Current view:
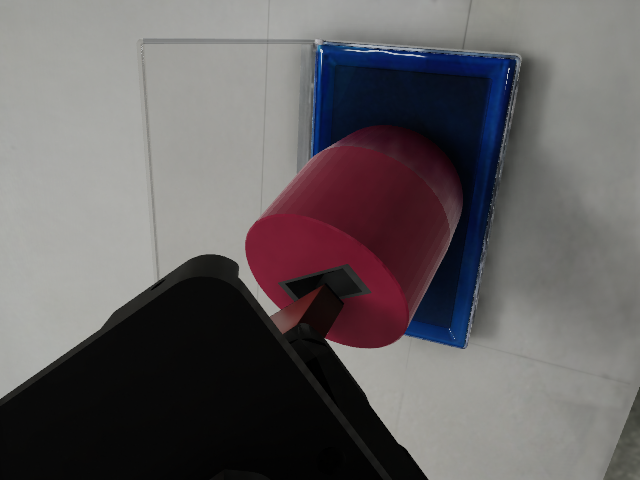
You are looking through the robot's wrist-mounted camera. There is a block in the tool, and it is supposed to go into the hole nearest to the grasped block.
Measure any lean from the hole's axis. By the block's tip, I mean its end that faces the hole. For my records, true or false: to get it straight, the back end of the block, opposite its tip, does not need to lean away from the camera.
False
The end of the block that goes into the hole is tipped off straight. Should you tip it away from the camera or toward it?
toward
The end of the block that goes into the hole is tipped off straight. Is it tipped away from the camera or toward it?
away
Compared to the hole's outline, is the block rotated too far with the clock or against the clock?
against
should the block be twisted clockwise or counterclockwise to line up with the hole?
clockwise
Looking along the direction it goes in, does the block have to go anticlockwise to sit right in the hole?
No
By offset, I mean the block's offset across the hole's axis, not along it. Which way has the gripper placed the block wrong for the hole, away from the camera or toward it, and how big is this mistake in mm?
Away from the camera, 7 mm.
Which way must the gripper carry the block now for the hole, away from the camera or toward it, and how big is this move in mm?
Toward the camera, 7 mm.
